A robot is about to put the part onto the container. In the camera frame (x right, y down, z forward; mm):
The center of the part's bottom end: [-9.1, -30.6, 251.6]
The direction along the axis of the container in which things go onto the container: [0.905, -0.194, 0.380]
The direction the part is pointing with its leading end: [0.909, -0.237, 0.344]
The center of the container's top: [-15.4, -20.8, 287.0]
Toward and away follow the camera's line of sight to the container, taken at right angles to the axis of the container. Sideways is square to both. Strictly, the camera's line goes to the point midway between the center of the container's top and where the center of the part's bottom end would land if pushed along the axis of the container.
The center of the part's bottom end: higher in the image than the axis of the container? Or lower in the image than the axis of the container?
higher
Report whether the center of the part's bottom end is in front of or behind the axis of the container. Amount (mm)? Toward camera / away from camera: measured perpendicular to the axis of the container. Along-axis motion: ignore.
in front, 34.7 mm
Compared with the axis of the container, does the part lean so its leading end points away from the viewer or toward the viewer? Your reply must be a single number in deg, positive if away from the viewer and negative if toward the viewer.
-2
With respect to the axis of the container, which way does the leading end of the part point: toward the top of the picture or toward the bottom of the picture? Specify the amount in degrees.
up, 3°
